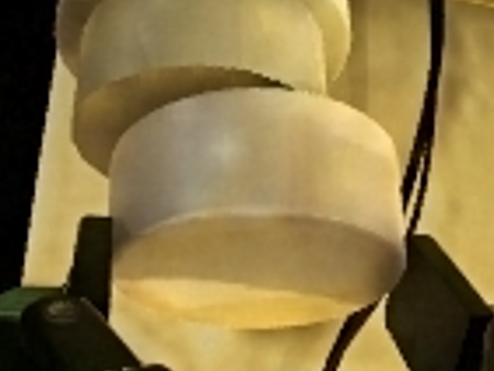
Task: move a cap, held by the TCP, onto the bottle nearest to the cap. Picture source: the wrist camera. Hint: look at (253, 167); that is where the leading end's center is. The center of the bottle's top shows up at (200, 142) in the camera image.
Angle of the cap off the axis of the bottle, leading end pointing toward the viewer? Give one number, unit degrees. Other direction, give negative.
-1.1

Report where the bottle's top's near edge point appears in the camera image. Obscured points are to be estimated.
(197, 64)

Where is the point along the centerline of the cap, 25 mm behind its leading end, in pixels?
(256, 274)

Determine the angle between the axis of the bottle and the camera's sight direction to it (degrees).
59.1 degrees

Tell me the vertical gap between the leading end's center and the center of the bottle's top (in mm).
3.3 mm

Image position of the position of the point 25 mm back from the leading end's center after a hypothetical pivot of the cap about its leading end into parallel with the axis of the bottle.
(254, 275)

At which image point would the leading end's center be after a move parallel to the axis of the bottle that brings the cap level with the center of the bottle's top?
(253, 154)

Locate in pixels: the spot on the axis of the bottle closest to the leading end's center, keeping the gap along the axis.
(200, 155)
